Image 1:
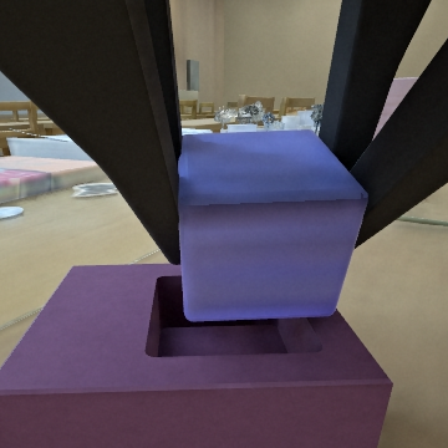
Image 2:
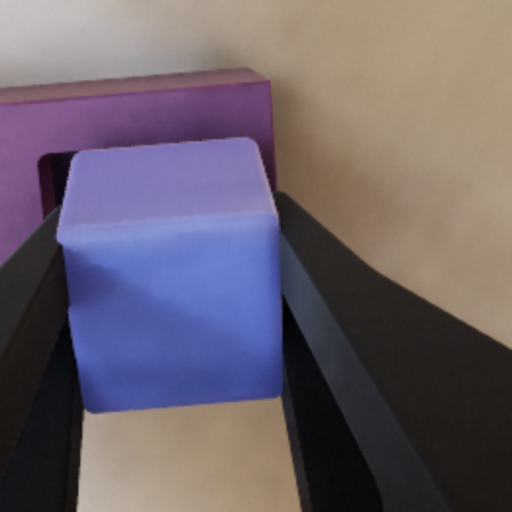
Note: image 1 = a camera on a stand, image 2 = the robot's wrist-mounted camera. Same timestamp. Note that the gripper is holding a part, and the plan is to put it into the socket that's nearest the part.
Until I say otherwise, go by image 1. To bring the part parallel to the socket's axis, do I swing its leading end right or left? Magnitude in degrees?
right, 1°
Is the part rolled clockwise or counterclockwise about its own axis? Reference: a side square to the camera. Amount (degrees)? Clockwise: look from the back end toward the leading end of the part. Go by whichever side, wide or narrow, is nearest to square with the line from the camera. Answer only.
counterclockwise, 11°
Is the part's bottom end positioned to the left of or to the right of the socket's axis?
right
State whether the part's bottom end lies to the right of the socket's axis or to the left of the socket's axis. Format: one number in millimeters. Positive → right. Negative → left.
5
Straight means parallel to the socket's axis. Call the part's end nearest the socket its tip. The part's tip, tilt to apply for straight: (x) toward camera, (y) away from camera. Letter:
x
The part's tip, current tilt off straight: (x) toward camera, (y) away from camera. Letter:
y
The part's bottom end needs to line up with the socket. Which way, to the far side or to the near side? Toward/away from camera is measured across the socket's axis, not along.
near side
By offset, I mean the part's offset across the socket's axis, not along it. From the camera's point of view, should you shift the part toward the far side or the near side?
The near side
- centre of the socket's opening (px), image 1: (225, 306)
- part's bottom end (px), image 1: (248, 272)
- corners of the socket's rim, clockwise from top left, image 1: (157, 276), (280, 272), (326, 352), (143, 357)
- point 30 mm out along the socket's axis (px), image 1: (227, 163)
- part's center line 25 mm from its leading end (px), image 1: (258, 163)
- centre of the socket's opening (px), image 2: (140, 243)
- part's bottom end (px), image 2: (171, 225)
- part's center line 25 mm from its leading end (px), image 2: (175, 318)
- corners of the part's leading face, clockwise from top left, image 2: (71, 148), (255, 133), (262, 296), (94, 310)
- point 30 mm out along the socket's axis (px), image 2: (136, 305)
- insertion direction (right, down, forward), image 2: [-0.03, -0.17, 0.99]
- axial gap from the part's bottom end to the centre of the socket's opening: 6 mm
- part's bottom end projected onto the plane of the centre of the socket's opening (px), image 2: (170, 216)
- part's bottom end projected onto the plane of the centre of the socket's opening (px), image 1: (247, 296)
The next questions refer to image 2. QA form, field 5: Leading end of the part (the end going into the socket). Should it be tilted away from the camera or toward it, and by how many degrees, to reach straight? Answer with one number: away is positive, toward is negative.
15°
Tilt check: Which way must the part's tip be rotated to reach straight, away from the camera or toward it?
The tip must be rotated 15° away from the camera.
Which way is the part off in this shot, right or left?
It's off to the right.
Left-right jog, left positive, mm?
5 mm
